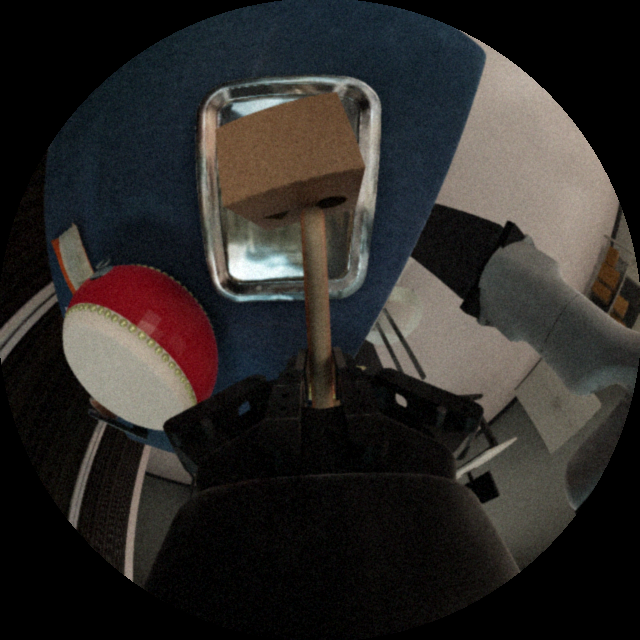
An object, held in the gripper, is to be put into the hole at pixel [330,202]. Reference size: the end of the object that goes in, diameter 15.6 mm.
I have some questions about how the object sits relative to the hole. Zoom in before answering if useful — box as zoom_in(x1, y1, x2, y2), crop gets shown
zoom_in(250, 170, 380, 300)
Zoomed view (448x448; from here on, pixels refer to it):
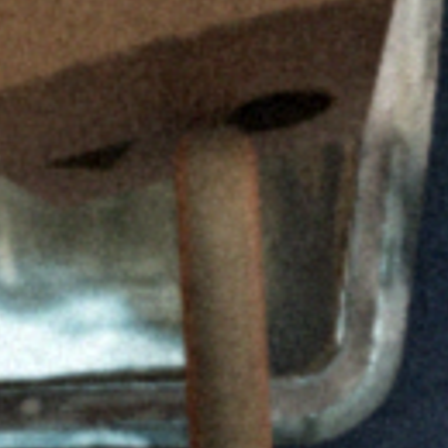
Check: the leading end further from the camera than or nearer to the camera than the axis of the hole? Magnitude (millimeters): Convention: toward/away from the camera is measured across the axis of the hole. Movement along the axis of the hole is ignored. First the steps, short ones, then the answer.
Leading end at (213, 130), hole at (277, 112)
Gap along the axis ≈ 1.6 mm
Pushed straight in, it lands at (212, 123)
Its miss has a component of 3.3 px nearer to the camera
Scale that way ≈ 1.61 px/mm
Offset = 3.3 / 1.61 = 2.0 mm
Answer: nearer, 2.0 mm
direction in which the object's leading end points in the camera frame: [-0.05, -0.99, -0.16]
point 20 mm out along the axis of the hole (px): (300, 206)
